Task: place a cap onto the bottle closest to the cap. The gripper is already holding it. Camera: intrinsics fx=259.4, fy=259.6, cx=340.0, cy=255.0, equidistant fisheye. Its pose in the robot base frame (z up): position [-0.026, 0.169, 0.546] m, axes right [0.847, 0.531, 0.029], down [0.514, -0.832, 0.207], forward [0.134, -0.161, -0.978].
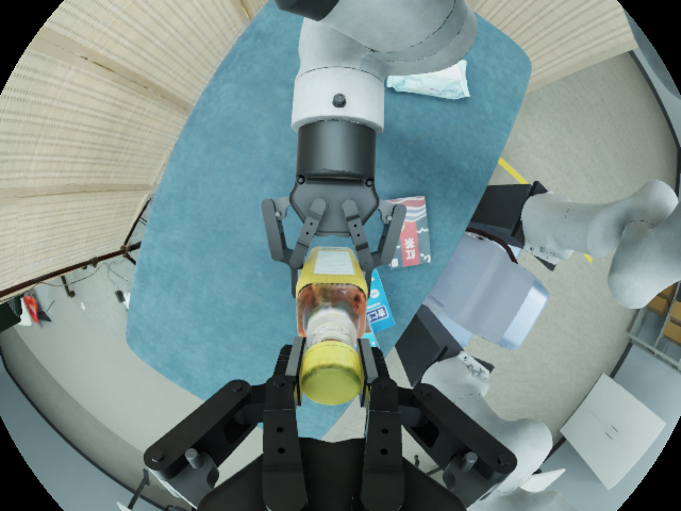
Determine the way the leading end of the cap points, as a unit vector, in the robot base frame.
[-0.07, 0.12, -0.99]
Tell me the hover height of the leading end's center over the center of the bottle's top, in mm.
6.5 mm
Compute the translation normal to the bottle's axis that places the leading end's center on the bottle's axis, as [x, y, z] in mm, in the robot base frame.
[0.0, 0.0, 0.0]
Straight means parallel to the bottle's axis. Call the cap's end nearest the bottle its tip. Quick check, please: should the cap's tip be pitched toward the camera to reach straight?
No
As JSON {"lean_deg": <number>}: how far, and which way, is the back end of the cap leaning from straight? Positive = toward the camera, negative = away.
{"lean_deg": -8}
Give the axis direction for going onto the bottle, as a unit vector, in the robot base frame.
[0.00, 0.00, -1.00]
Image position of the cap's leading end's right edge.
(358, 360)
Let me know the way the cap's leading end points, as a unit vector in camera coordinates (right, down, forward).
[-0.03, -0.35, 0.94]
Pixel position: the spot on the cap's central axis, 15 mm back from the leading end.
(331, 380)
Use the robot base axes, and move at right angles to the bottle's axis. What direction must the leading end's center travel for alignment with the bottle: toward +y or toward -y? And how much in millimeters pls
0.0 mm
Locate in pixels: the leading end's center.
(331, 360)
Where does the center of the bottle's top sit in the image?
(331, 354)
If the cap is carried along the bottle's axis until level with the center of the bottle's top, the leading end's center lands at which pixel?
(331, 354)
